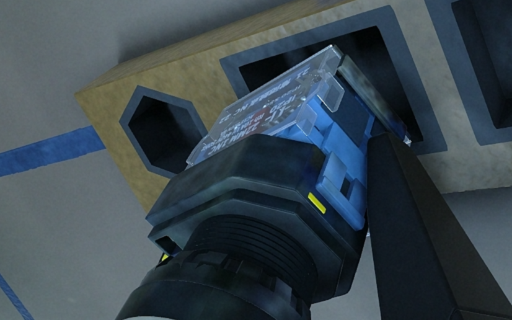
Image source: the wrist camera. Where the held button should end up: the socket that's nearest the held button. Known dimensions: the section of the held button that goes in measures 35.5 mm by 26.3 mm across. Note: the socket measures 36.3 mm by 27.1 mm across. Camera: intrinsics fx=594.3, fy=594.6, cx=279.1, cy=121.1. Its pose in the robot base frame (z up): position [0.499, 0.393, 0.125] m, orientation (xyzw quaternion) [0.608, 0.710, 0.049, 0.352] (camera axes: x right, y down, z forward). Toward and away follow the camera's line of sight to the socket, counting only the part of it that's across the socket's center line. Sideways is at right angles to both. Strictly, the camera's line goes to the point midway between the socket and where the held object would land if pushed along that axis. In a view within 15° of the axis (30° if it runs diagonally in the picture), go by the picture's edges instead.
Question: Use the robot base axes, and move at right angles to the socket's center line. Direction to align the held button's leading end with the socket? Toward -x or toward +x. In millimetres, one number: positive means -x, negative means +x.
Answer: -0.1
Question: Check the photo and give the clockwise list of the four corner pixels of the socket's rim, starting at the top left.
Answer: (237, 66), (377, 24), (424, 141), (286, 163)
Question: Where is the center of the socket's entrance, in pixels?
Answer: (326, 102)
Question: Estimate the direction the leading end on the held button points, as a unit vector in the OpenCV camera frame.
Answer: [0.31, -0.60, 0.73]
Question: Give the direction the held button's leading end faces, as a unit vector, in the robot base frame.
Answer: [-0.09, -0.14, -0.99]
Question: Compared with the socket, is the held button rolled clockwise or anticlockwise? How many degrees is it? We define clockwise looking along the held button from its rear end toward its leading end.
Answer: Anticlockwise, 12 deg
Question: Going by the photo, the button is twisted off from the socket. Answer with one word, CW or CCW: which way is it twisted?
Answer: CCW
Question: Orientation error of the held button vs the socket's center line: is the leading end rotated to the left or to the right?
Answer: Left
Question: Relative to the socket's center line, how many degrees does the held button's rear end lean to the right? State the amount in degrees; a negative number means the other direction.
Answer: 10
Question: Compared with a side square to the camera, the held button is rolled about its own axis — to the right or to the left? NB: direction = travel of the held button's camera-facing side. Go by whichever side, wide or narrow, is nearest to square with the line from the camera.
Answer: Right
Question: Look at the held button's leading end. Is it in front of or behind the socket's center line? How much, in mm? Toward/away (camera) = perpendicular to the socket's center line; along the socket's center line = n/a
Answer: In front, 0.5 mm
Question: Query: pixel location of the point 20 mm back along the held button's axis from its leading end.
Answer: (286, 187)
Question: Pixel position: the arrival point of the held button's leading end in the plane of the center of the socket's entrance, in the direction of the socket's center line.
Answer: (329, 102)
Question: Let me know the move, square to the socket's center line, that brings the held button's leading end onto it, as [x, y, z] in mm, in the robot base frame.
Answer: [0.1, -0.8, 0.0]
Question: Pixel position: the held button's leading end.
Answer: (314, 121)
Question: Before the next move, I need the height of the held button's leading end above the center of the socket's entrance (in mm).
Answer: 8.4 mm
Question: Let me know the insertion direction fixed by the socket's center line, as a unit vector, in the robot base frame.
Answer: [0.00, 0.00, -1.00]
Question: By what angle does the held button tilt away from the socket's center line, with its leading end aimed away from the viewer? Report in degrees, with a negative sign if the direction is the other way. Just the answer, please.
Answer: -1
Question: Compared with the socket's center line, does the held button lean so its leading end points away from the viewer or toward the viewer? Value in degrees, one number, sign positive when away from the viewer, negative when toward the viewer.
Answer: -1
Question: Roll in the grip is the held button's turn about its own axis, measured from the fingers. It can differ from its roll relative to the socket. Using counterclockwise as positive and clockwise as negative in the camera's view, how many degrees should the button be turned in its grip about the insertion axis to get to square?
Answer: -7°
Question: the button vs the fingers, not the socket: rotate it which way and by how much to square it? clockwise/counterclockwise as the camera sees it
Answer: clockwise, 7°
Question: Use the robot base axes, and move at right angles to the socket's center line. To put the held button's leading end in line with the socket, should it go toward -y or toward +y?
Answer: -y
